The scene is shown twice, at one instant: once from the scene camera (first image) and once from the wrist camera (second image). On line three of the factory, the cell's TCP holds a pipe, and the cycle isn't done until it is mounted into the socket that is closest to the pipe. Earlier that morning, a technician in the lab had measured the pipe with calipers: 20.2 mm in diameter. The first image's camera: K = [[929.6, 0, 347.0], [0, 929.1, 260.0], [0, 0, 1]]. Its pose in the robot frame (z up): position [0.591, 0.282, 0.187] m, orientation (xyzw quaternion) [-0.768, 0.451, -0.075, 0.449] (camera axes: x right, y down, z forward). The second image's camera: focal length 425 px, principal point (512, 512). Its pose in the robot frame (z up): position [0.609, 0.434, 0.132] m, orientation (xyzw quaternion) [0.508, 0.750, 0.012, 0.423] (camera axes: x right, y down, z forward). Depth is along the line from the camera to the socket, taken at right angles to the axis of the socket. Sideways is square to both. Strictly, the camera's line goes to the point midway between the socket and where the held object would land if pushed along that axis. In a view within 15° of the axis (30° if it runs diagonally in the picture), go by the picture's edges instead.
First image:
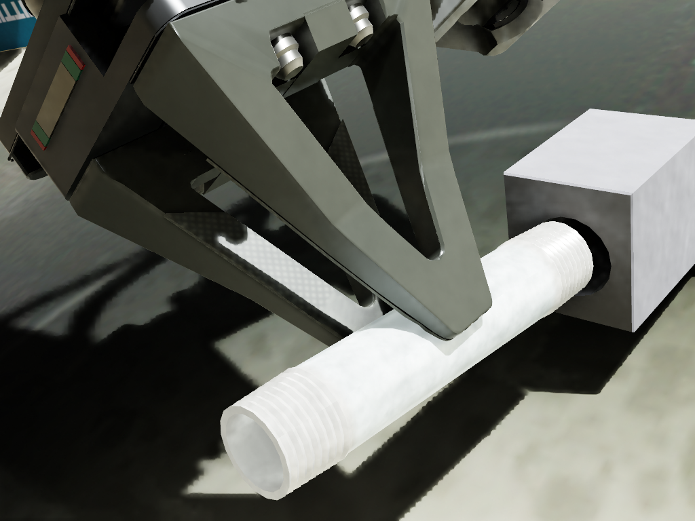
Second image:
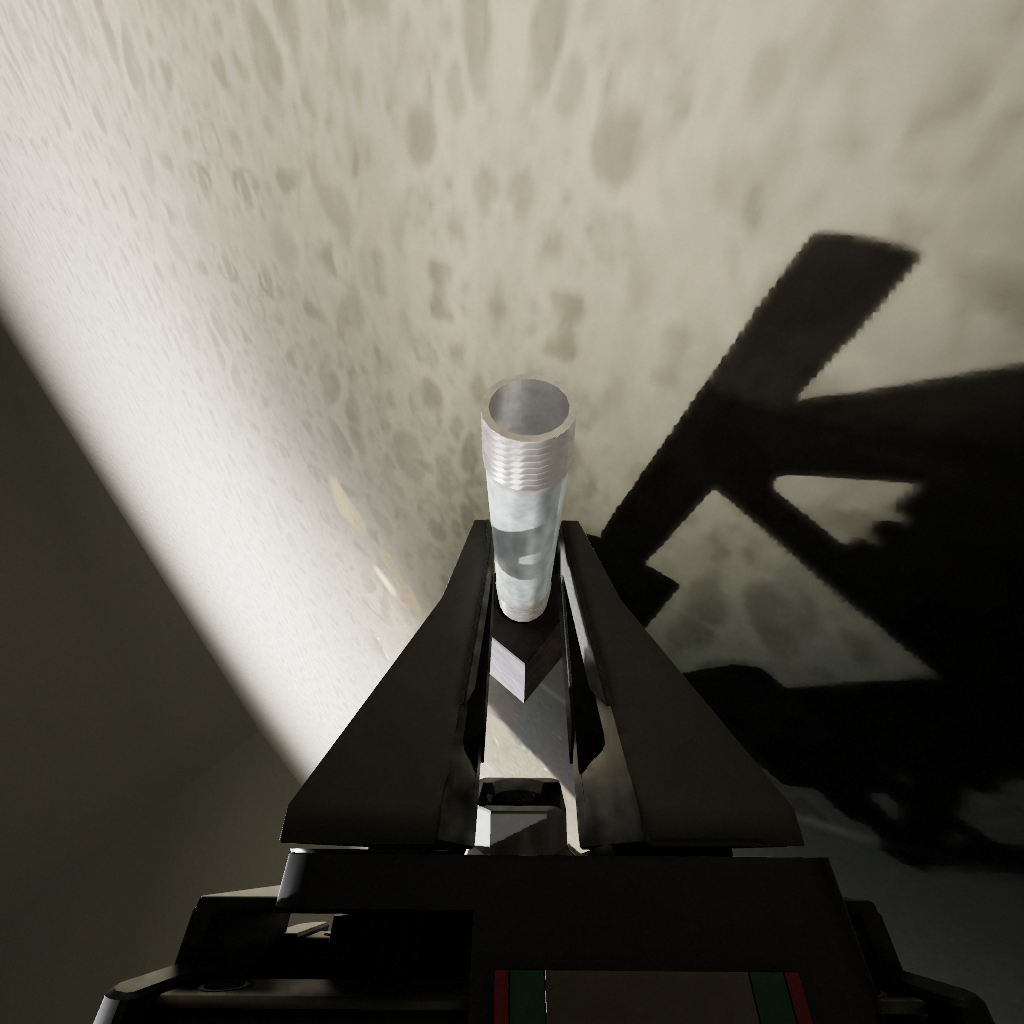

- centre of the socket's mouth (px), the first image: (569, 257)
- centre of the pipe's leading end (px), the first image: (559, 257)
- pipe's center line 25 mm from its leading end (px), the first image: (498, 296)
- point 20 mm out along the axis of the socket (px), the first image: (528, 294)
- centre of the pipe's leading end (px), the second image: (523, 598)
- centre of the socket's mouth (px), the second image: (521, 598)
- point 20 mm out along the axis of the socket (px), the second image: (522, 571)
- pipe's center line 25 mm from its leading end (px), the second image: (523, 570)
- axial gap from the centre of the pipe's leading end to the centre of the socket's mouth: 2.8 mm
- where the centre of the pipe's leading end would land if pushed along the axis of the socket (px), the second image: (523, 601)
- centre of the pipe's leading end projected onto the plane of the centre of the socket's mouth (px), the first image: (564, 252)

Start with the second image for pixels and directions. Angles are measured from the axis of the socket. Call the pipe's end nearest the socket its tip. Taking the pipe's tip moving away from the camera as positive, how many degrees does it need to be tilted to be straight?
-6.3°

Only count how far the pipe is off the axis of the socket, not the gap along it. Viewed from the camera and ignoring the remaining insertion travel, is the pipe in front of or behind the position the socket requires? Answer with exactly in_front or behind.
in_front
